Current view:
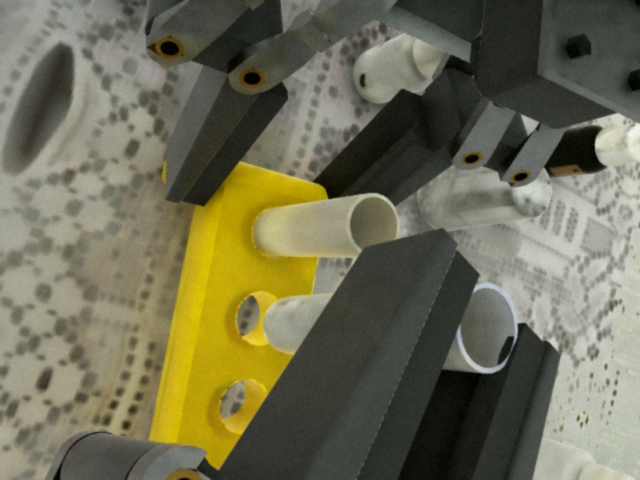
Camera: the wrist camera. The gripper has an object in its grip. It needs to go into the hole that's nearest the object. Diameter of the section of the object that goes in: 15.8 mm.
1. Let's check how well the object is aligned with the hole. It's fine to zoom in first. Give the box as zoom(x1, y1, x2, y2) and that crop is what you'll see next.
zoom(180, 240, 320, 380)
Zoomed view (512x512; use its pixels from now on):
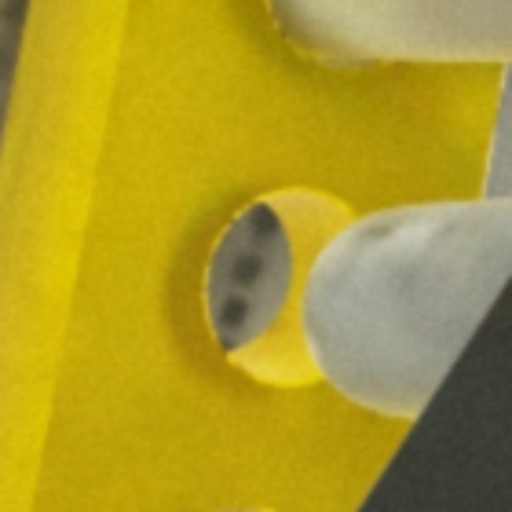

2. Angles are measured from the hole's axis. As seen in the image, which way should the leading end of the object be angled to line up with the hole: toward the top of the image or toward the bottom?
top

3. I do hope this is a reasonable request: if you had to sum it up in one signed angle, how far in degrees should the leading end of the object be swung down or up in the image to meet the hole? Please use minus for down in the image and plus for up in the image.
+6.1°

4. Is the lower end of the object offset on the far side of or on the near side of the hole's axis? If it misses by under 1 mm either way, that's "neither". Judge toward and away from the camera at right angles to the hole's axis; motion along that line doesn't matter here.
near side

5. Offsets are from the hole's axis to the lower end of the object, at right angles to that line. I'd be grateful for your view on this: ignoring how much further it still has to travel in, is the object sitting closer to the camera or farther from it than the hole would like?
closer

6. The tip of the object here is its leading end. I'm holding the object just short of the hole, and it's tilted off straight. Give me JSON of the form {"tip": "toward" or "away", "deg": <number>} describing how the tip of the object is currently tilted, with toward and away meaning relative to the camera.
{"tip": "toward", "deg": 2.6}

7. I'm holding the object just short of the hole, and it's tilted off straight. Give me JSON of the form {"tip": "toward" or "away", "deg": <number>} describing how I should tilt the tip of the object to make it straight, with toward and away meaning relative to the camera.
{"tip": "away", "deg": 2.6}
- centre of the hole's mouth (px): (295, 287)
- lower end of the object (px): (367, 310)
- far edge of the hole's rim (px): (376, 305)
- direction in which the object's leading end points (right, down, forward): [-0.56, 0.10, 0.82]
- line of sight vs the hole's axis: 25.9°
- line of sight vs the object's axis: 30.9°
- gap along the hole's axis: 20.2 mm
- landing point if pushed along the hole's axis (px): (259, 285)
